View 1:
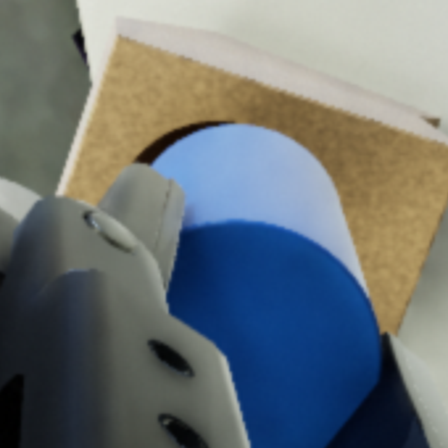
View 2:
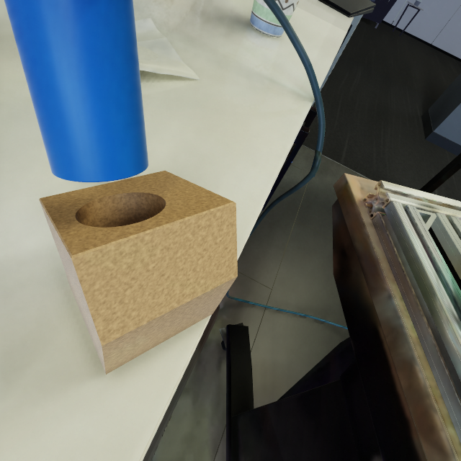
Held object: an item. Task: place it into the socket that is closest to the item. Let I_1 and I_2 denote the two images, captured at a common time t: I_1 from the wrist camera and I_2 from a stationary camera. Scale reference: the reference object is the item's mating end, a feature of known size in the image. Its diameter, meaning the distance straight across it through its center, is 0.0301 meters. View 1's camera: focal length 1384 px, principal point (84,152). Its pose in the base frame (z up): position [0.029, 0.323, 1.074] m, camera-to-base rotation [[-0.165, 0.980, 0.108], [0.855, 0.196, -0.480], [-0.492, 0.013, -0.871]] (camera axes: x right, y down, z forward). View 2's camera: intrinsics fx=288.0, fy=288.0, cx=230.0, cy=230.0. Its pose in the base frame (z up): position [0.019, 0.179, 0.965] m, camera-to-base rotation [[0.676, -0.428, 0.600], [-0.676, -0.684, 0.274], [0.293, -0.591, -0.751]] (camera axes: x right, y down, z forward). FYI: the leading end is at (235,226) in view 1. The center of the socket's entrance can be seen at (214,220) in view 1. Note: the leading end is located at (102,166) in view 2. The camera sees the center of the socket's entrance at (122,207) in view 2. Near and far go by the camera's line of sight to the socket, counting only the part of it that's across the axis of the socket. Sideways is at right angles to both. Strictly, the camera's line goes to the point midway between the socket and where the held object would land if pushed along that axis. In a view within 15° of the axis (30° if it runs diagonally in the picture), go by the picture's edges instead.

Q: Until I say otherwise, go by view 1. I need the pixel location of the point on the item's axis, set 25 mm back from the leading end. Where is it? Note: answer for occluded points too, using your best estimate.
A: (236,274)
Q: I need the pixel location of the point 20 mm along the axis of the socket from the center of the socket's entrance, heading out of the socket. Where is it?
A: (225,252)
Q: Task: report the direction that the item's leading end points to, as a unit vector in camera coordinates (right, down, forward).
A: [0.10, -0.19, 0.98]
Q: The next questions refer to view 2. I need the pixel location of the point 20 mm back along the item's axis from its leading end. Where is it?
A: (90,101)
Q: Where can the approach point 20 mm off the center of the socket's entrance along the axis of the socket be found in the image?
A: (109,152)
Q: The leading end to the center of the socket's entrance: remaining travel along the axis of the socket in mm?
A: 15.6 mm
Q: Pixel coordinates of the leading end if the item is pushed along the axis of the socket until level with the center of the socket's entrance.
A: (112,209)
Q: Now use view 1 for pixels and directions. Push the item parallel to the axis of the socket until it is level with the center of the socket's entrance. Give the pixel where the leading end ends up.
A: (226,202)
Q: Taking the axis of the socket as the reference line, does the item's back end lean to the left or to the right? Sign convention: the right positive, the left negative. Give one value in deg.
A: -5
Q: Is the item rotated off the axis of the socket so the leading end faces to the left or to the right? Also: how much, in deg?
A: 5 deg right
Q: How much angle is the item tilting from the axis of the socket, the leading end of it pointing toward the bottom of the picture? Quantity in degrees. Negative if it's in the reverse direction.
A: -1
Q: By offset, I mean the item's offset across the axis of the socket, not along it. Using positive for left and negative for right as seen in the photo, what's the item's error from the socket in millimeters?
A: -1.7 mm
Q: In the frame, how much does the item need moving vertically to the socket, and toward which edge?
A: 2.8 mm, toward the bottom edge
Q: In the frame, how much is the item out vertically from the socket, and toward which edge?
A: 2.8 mm, toward the top edge
